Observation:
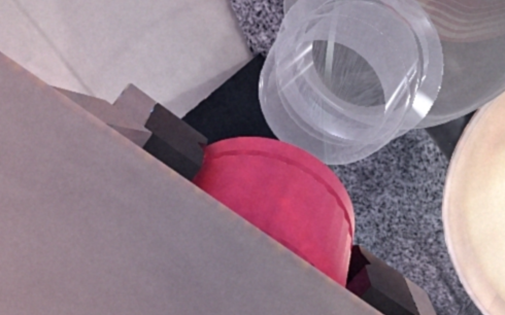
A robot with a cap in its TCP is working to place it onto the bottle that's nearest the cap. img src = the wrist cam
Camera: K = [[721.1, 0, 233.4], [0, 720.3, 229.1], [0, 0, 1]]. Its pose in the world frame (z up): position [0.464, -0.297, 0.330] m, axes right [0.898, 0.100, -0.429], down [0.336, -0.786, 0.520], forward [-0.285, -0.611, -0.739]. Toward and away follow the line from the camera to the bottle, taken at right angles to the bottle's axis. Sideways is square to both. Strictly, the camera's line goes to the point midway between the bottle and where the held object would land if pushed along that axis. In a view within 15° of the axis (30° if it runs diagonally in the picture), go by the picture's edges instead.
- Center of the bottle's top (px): (324, 100)
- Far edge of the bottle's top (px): (286, 148)
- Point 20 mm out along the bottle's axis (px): (280, 151)
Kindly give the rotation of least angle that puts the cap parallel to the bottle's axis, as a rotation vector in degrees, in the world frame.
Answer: [-1, -14, 0]
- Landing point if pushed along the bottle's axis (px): (304, 162)
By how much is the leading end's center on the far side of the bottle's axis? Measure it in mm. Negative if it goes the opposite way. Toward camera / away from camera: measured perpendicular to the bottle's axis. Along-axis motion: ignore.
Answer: 13
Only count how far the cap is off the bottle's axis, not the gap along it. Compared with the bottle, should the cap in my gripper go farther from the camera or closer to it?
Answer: It should go closer to the camera.
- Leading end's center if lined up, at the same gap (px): (278, 153)
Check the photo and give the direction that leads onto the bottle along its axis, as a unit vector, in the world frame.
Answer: [0.00, 0.00, -1.00]
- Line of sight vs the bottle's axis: 30°
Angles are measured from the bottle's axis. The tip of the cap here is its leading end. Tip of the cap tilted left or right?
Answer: Left
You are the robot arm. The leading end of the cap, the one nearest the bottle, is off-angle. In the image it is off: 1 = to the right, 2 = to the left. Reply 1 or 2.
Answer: 2
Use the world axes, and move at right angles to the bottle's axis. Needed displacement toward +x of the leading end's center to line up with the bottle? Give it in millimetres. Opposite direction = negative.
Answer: 1
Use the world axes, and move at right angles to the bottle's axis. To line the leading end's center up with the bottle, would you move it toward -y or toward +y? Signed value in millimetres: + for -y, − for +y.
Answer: -13
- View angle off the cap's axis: 38°
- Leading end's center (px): (259, 219)
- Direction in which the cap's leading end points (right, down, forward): [0.20, -0.60, 0.77]
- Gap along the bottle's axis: 21 mm
